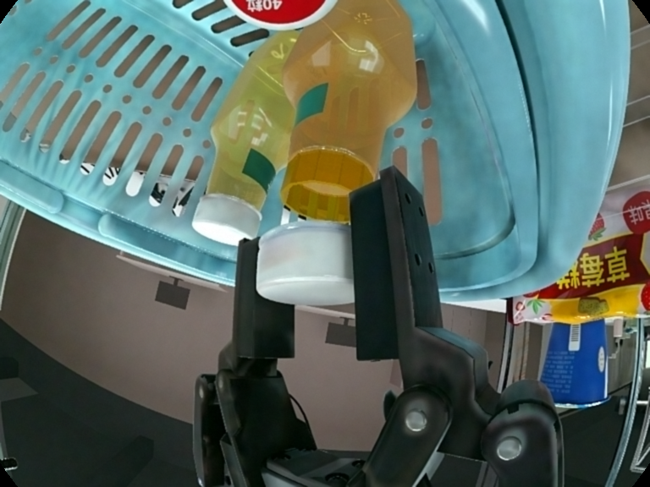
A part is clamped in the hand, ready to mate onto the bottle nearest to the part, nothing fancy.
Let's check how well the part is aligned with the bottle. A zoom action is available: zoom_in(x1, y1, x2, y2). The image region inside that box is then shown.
zoom_in(230, 150, 400, 320)
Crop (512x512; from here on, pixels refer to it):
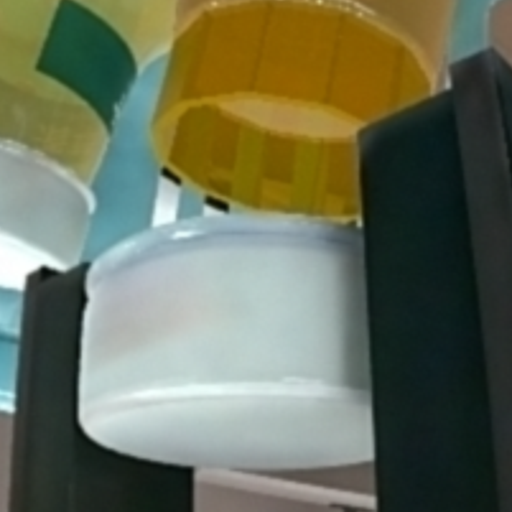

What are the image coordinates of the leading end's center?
(259, 292)

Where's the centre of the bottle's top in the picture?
(283, 166)

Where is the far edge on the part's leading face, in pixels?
(251, 348)

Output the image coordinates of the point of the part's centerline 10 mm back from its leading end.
(259, 377)

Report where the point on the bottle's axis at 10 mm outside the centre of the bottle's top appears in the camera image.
(268, 242)

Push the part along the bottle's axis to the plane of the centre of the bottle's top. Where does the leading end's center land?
(284, 165)

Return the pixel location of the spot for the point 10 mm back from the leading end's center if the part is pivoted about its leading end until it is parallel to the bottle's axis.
(243, 378)

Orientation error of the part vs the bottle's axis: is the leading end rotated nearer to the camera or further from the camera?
Further

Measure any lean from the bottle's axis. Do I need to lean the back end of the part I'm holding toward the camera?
No.

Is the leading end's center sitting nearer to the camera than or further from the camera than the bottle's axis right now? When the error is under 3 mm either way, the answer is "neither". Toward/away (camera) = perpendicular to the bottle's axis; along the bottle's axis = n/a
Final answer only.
neither

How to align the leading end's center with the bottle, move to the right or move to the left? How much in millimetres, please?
0.2 mm left

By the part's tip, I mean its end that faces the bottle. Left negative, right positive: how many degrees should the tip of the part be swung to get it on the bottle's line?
10°

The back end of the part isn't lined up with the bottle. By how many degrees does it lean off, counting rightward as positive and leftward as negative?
+10°
